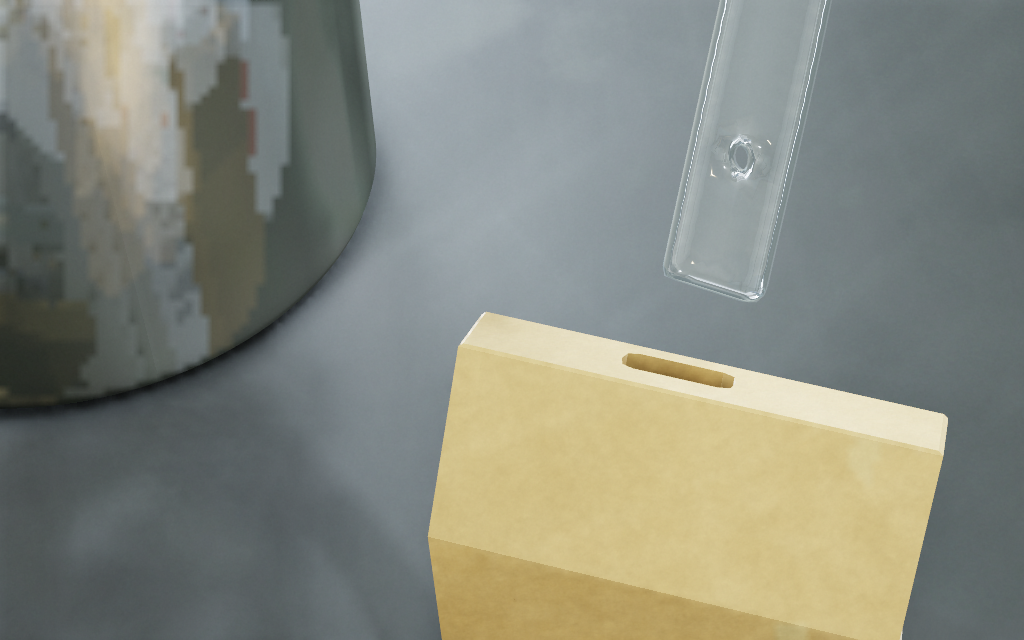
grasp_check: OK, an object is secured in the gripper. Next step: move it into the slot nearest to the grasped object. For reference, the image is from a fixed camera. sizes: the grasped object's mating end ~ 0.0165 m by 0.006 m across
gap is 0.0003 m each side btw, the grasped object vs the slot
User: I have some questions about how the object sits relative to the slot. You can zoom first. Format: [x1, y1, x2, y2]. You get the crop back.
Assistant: [394, 0, 1024, 630]
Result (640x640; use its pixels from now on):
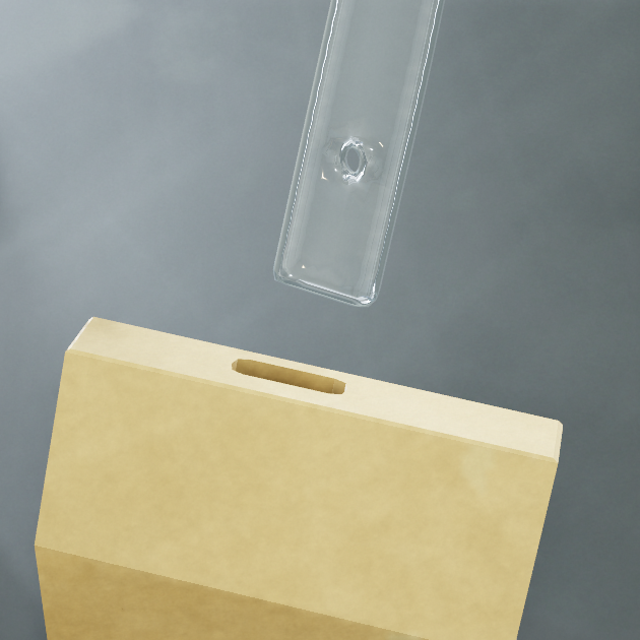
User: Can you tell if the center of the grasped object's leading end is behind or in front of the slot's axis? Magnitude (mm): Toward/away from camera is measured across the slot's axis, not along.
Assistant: Behind, 0.6 mm
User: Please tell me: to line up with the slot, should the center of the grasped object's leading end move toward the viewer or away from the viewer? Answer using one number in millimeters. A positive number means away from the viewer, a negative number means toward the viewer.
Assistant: -0.6
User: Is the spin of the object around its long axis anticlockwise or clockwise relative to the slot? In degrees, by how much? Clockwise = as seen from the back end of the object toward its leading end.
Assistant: Clockwise, 22°
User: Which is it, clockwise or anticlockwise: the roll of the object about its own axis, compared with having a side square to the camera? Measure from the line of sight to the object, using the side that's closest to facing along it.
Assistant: Clockwise
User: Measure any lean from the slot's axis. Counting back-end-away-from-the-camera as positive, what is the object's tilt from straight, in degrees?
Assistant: 5 degrees
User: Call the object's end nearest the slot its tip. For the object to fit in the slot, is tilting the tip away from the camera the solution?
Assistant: Yes
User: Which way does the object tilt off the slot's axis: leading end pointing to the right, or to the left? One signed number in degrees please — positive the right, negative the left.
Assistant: 0
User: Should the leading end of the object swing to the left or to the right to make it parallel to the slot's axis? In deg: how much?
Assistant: 0°
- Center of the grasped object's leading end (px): (322, 295)
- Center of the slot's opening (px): (289, 376)
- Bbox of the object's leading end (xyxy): [272, 279, 374, 311]
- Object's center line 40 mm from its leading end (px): (379, 20)
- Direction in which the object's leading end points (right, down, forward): [-0.17, 0.95, 0.26]
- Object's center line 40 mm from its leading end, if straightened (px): (375, 24)
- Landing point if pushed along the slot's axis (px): (306, 378)
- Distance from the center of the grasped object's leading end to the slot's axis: 2.5 mm
